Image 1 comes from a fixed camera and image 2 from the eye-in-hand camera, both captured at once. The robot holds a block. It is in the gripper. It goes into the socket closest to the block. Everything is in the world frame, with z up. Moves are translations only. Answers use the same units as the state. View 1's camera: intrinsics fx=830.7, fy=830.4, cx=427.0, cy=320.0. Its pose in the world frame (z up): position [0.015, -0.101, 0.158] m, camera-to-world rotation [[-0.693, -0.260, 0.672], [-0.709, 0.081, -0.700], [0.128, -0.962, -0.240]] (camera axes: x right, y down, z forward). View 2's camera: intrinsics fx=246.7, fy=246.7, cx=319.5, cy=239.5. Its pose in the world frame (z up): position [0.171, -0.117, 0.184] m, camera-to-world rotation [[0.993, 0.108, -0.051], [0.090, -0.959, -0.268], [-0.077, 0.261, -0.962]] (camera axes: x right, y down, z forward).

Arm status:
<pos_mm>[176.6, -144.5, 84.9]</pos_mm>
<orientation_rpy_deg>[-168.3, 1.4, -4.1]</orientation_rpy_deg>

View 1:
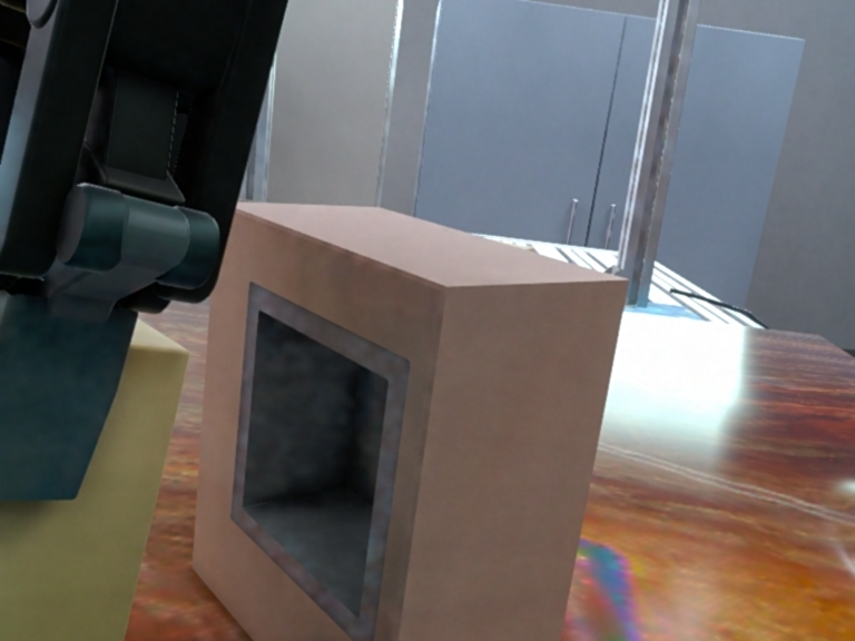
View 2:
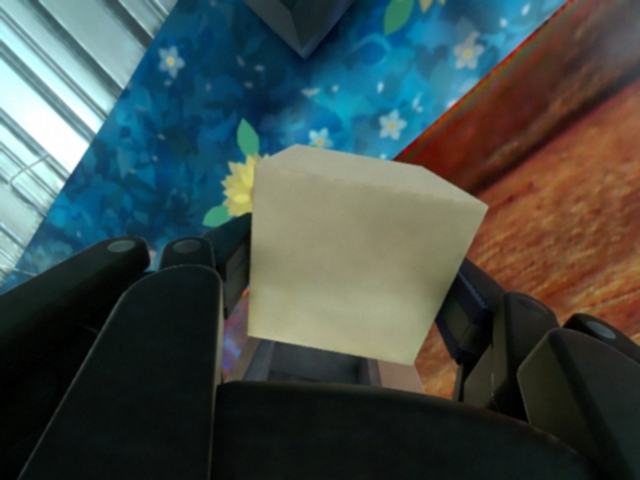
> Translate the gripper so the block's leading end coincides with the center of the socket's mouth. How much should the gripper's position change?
[-3.7, -52.0, -10.9]
